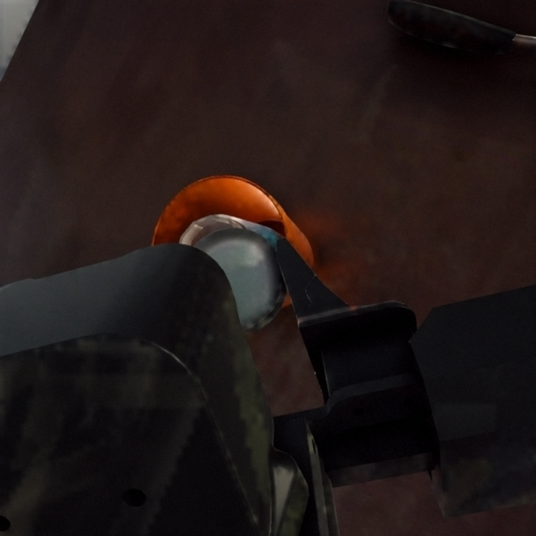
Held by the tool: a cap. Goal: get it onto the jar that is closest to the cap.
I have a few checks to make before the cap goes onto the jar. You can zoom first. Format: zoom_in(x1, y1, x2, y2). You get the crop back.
zoom_in(140, 120, 440, 420)
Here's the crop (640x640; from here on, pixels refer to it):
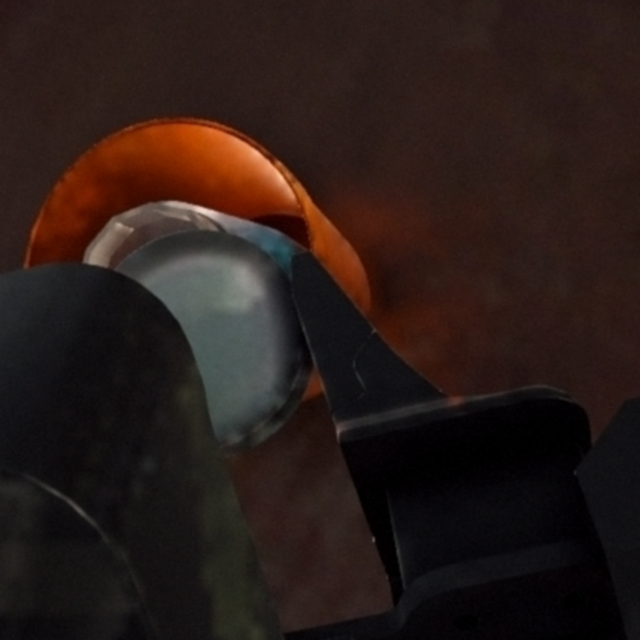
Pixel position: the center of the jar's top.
(150, 285)
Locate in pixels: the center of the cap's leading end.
(208, 350)
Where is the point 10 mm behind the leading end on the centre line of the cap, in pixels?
(194, 338)
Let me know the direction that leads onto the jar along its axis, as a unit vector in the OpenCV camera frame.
[0.33, 0.09, 0.94]
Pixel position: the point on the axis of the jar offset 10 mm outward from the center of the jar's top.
(129, 280)
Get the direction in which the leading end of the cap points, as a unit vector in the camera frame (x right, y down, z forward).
[0.19, 0.26, 0.95]
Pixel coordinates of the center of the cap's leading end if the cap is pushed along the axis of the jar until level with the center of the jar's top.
(232, 354)
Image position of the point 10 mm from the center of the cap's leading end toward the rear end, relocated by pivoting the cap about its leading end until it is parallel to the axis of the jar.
(187, 348)
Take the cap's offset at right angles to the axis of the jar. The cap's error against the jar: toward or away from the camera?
Toward
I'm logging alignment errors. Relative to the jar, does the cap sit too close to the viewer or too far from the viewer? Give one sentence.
It sits too close to the viewer.
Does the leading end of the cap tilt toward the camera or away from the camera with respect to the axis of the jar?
Away
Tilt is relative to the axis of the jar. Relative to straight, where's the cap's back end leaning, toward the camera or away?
It's leaning toward the camera.
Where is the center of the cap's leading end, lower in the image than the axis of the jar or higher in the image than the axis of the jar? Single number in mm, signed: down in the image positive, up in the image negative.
10.6
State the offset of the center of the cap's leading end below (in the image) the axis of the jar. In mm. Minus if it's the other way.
10.6
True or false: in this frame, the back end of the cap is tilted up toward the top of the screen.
True
